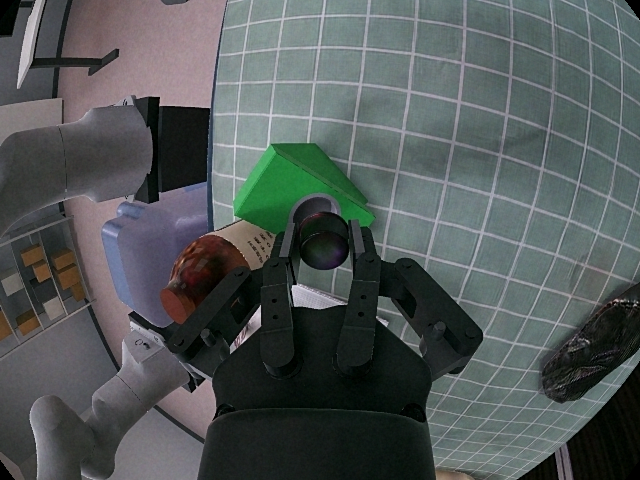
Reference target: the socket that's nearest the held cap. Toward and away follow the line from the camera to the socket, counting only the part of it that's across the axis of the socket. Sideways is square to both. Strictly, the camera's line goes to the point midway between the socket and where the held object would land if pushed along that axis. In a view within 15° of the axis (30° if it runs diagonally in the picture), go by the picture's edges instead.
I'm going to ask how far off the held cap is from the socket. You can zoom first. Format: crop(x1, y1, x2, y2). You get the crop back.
crop(220, 130, 360, 270)
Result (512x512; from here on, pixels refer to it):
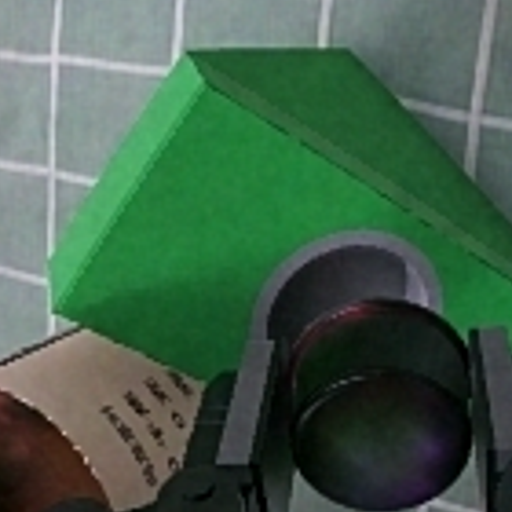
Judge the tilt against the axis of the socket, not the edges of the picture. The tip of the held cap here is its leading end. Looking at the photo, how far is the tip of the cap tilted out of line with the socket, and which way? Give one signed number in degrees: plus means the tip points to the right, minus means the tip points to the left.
17°
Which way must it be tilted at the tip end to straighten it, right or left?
left
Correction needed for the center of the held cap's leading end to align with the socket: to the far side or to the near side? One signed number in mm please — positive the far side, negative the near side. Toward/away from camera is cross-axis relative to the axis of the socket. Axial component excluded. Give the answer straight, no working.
8
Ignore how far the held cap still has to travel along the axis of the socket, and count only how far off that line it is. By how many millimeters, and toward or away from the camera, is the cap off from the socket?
8 mm toward the camera.
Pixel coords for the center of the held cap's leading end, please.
(380,376)
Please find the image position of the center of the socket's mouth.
(348,321)
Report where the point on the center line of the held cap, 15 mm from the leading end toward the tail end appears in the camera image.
(380,427)
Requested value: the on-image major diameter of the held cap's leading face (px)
185 px
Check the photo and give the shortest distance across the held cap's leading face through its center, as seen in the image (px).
151 px
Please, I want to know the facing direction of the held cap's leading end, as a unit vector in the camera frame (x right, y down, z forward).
[0.01, -0.59, 0.80]
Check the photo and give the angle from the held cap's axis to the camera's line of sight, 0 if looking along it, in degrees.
35°
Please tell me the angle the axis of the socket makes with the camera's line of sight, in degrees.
35°
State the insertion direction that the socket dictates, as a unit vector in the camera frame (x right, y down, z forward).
[-0.31, -0.55, 0.78]
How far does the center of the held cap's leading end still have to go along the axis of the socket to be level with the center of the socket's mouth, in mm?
32 mm
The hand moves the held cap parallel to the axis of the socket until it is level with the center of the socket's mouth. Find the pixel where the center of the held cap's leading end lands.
(331,295)
